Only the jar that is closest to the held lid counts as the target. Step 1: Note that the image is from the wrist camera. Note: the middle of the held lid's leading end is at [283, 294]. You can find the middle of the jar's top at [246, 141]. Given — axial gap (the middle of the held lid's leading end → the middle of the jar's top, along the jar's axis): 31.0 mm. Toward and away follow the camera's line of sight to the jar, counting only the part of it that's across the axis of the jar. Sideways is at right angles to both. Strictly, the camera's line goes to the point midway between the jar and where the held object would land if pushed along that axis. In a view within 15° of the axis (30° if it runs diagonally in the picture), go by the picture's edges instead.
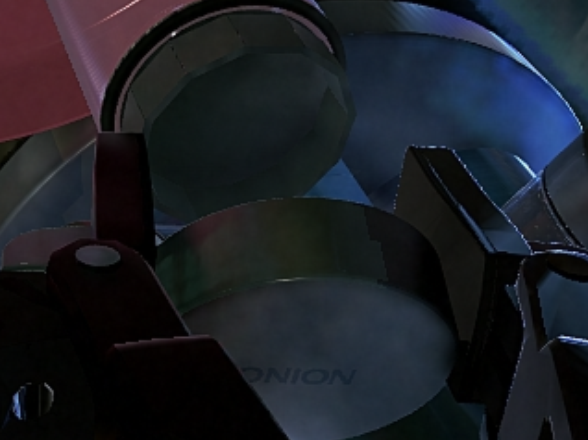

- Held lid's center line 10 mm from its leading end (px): [292, 356]
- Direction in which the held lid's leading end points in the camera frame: [-0.02, -0.76, 0.65]
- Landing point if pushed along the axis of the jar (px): [212, 156]
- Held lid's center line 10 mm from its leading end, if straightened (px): [311, 348]
